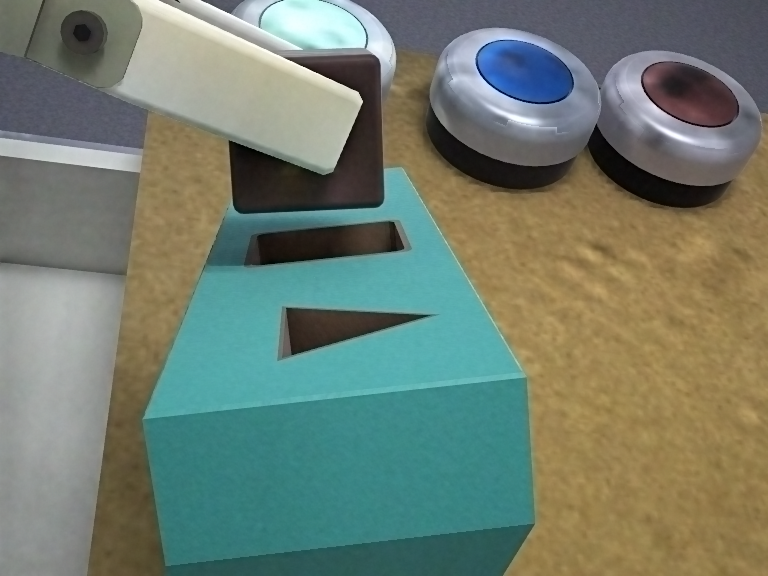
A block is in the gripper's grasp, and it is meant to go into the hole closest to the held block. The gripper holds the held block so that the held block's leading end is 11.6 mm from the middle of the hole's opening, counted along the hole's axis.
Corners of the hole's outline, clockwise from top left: [257, 234], [393, 220], [405, 250], [250, 266]
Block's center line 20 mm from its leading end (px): [304, 108]
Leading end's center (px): [308, 199]

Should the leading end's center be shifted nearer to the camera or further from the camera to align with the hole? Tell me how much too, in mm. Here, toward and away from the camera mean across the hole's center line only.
7.0 mm further

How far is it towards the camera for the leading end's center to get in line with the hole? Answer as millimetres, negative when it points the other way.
-7.0

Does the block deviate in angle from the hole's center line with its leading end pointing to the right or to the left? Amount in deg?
3 deg left

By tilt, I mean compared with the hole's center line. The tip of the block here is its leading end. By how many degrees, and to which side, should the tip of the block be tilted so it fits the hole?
3° to the right
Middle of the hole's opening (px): [326, 241]
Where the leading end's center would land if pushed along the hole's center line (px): [314, 249]
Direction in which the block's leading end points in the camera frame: [0.03, 0.96, 0.27]

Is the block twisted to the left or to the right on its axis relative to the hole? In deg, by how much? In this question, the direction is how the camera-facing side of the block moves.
1 deg right

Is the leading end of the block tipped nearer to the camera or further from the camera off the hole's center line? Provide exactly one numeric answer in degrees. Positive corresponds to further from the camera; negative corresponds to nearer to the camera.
1

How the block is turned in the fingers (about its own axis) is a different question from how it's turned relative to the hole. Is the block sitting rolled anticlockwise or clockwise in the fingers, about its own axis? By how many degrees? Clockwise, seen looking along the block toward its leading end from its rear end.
5 deg anticlockwise
